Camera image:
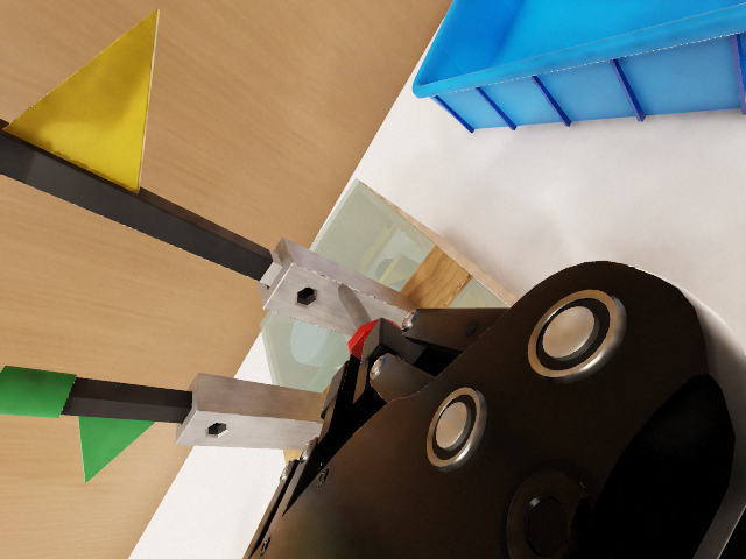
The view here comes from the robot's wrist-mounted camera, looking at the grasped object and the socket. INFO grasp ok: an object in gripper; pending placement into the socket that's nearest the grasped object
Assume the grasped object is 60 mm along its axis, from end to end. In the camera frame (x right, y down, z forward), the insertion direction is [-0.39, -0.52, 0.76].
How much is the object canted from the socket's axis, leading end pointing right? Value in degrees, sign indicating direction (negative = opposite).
-0.7
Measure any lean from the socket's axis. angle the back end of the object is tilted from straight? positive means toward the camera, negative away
-3.5°
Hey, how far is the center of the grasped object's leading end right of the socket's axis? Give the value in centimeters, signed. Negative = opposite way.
+1.24
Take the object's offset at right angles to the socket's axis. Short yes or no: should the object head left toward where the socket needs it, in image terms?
Yes
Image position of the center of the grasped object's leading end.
[342, 287]
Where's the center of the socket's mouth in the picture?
[307, 297]
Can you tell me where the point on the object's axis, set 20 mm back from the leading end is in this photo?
[364, 324]
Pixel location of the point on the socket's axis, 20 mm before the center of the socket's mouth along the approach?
[323, 333]
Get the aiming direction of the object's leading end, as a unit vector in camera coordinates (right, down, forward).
[-0.41, -0.56, 0.72]
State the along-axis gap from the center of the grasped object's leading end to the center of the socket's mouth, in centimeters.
0.19 cm
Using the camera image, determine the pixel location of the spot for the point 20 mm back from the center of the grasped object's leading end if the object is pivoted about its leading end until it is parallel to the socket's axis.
[362, 322]
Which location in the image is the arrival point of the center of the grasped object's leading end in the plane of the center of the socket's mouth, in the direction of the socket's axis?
[340, 284]
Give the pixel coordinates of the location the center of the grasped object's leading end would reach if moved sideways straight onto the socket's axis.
[308, 300]
